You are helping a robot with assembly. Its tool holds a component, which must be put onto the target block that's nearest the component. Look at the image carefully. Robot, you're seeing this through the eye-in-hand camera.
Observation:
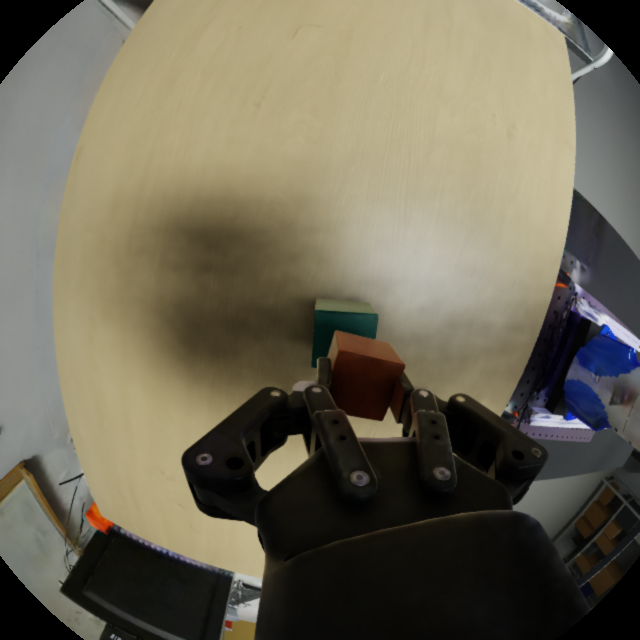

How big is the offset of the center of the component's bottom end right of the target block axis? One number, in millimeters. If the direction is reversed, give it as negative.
4

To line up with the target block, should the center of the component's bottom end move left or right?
Left

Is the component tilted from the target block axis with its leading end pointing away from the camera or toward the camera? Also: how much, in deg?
0.6 degrees away

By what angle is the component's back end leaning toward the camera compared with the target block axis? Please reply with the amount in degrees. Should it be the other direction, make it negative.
0.6

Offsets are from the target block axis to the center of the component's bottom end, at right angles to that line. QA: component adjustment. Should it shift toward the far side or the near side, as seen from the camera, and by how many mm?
Near side, 5 mm

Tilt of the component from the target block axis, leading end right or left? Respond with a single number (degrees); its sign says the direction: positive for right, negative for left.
-0.5

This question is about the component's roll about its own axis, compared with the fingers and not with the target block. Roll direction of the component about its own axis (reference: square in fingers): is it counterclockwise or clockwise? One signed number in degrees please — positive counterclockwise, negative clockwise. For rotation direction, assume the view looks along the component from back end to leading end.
-10.4

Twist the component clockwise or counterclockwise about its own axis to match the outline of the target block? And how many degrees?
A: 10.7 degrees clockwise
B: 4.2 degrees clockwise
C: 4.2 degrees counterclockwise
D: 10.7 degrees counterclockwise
D

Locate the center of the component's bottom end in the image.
(354,362)

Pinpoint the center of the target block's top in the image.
(344,342)

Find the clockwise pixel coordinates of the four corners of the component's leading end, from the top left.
(334,329), (390,342), (372,392), (319,380)

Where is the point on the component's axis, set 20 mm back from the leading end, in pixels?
(358,374)

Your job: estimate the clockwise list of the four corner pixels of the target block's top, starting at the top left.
(314,309), (379,314), (371,371), (310,368)

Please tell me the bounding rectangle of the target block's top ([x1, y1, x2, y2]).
[310, 309, 379, 371]

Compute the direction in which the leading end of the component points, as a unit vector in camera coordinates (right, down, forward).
[0.00, -0.24, 0.97]

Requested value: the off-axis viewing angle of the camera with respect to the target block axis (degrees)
19.6

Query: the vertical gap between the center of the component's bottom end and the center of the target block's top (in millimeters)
33

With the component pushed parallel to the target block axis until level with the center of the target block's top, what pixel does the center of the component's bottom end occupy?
(350,346)

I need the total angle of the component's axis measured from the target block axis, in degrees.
0.8
